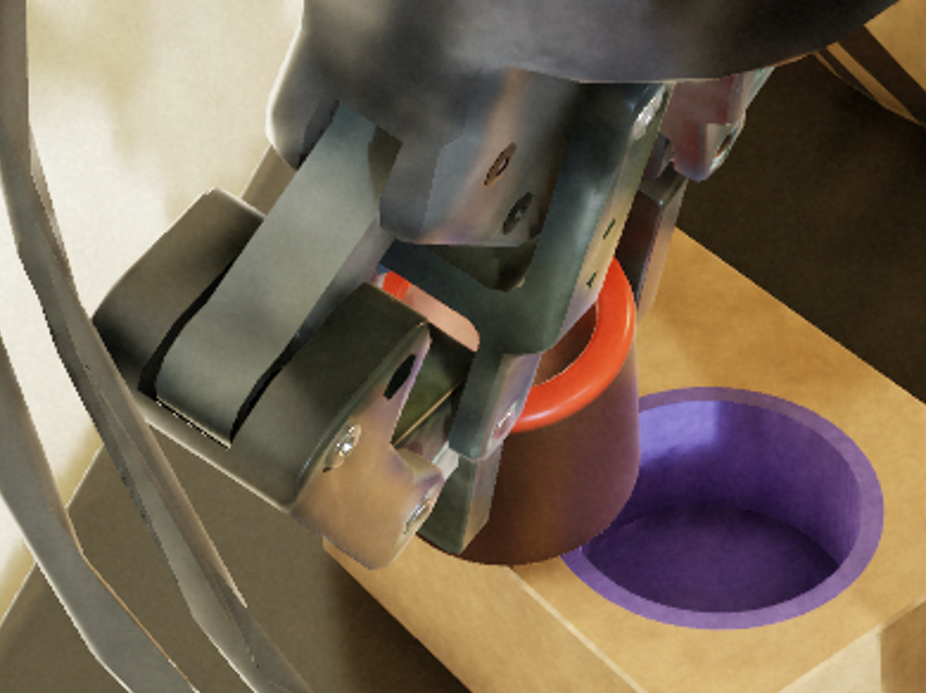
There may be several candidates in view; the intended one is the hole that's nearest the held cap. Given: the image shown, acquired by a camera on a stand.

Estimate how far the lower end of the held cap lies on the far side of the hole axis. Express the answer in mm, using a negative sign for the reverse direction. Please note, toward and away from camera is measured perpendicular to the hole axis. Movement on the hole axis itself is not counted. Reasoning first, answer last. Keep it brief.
Bottom at (508, 454), hole at (712, 502)
Gap along the axis ≈ 5.0 mm
Pushed straight in, it lands at (510, 478)
Its miss has a component of 28.0 px farther from the camera
Scale that way ≈ 4.81 px/mm
Offset = 28.0 / 4.81 = 5.8 mm
So: +5.8
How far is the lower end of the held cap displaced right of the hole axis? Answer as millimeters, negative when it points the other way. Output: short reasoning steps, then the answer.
Bottom at (508, 454), hole at (712, 502)
Gap along the axis ≈ 5.0 mm
Pushed straight in, it lands at (510, 478)
Its miss has a component of 201.6 px left
Scale that way ≈ 6.8 px/mm
Offset = 201.6 / 6.8 = 29.6 mm
So: -29.6
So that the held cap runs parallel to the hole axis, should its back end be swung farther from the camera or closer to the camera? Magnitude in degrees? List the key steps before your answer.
If it were straight, the held cap would be seen about 46° from end-on
It's seen about 33° from end-on
Its back end leans 46 - 33 = 13° closer to the camera, so its bottom points farther from the camera
So: farther, 13 deg
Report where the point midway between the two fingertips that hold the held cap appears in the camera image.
(500, 391)
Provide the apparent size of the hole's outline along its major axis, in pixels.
298 px
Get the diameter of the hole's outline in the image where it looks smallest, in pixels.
211 px
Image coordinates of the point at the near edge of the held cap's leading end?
(508, 568)
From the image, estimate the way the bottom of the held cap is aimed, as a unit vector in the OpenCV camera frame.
[0.07, 0.59, 0.80]
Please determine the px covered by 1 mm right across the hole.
6.9
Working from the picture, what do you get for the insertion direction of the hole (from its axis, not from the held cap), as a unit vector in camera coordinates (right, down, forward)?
[0.06, 0.76, 0.65]
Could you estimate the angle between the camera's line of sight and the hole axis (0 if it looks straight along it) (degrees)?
45 deg
